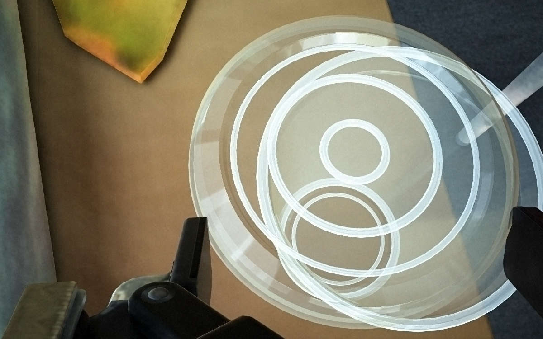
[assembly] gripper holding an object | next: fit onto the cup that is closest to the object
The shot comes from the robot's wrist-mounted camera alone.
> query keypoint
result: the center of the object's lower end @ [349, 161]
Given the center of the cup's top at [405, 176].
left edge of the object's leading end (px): [188, 160]
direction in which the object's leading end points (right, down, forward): [-0.02, 0.36, 0.93]
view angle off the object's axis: 24 degrees
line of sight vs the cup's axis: 23 degrees
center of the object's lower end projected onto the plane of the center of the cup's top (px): [345, 167]

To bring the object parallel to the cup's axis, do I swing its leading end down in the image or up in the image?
up

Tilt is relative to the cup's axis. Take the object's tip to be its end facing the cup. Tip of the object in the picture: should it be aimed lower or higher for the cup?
higher

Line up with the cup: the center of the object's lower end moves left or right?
right

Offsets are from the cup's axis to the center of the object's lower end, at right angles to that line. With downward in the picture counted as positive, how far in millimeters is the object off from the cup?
-2.8 mm
